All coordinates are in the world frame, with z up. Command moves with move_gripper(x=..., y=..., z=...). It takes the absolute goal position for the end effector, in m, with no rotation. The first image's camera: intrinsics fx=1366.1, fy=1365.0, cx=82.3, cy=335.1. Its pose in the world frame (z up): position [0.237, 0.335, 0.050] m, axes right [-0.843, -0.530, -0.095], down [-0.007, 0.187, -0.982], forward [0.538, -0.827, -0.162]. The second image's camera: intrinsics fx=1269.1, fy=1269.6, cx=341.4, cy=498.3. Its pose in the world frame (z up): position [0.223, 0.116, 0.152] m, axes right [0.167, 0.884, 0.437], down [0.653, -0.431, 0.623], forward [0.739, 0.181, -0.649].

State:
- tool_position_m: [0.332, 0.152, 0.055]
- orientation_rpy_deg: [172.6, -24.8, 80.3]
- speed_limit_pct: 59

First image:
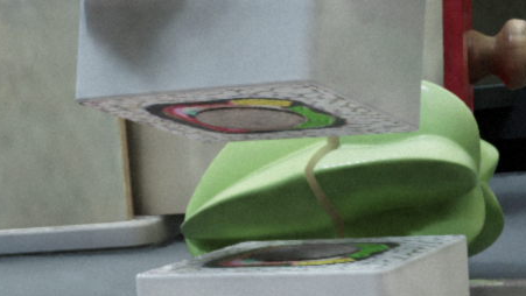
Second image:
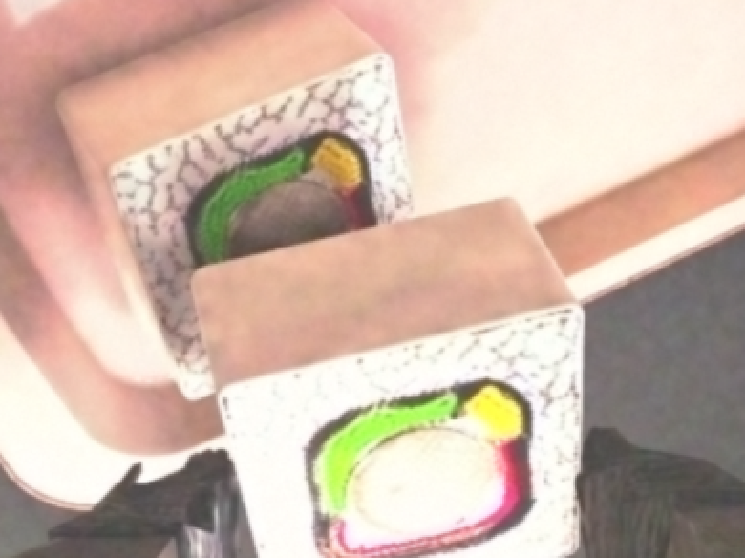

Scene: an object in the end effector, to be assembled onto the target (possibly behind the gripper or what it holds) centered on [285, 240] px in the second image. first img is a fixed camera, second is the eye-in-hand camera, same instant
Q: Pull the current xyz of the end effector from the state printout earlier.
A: [0.332, 0.152, 0.055]
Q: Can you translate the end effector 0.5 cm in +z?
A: move_gripper(x=0.332, y=0.152, z=0.060)
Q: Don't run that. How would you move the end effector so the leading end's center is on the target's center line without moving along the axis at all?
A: move_gripper(x=0.325, y=0.151, z=0.055)
